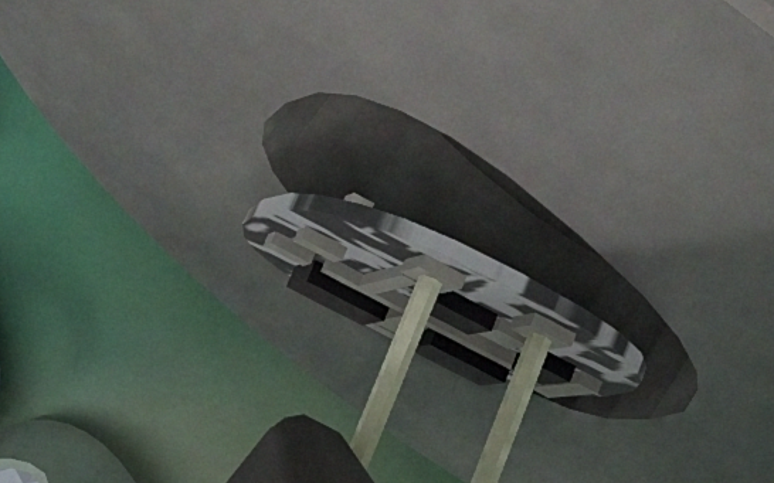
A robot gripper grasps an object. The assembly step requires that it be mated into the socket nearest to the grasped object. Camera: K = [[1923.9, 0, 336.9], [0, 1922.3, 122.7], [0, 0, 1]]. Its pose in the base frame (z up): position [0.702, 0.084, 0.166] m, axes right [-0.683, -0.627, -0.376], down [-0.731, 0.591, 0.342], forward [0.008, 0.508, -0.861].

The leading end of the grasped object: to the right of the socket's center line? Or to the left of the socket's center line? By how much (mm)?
Left, 0.7 mm
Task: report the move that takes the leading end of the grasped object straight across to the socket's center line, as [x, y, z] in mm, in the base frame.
[-1.0, 1.1, -1.1]
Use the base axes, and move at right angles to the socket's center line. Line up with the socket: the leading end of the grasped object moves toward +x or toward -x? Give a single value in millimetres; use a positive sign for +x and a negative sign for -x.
-1.0
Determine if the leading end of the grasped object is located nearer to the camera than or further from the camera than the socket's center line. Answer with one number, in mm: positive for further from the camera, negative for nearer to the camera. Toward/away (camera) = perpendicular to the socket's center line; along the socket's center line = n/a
-1.7
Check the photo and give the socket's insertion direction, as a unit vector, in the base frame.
[0.16, -0.59, -0.79]
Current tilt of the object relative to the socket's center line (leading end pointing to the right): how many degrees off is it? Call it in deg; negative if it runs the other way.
-12.4
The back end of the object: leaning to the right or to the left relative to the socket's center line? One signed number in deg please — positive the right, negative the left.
12.4
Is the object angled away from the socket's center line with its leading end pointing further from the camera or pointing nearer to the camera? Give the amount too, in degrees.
Nearer, 5.0°
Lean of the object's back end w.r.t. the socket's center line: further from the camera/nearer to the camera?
Further
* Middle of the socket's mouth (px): (471, 264)
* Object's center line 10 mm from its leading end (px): (391, 420)
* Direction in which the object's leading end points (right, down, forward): [0.38, -0.87, 0.31]
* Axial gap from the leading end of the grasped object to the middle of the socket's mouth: 1.8 mm
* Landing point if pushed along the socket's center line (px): (467, 250)
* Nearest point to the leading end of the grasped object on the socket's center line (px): (455, 286)
